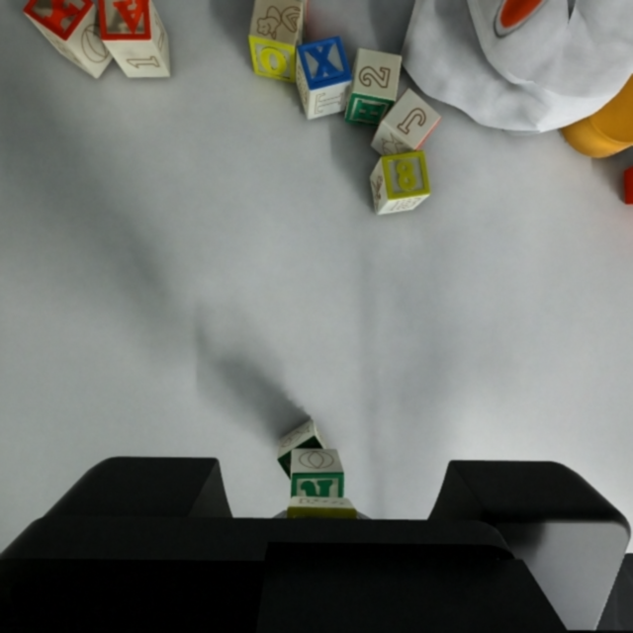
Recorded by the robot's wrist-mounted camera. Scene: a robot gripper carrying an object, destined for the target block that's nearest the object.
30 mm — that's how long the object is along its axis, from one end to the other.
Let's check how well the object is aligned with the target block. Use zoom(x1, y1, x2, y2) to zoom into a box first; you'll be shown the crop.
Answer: zoom(230, 420, 400, 590)
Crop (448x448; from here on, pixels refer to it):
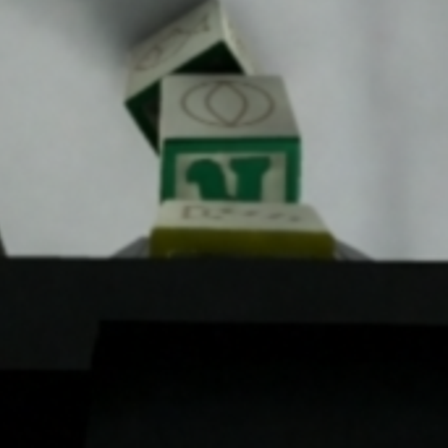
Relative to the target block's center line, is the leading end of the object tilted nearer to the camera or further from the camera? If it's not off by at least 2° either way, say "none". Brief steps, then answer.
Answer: If it were straight, the object would be seen about 37° from end-on
It's seen about 12° from end-on
Its tail end leans 37 - 12 = 25° nearer to the camera, so its leading end points further from the camera
=> Further
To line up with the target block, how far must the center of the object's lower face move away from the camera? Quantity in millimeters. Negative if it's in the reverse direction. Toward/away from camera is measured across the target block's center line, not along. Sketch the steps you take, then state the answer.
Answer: Leading end at x=236, y=293, target block at x=230, y=207
Gap along the axis ≈ 18.7 mm
Pushed straight on, it lands at x=228, y=227
Its miss has a component of 18.9 px further from the camera
Scale that way ≈ 4.64 px/mm
Offset = 18.9 / 4.64 = 4.1 mm
=> -4.1
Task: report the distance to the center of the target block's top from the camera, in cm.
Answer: 19.4 cm
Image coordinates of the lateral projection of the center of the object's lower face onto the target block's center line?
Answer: x=238, y=271
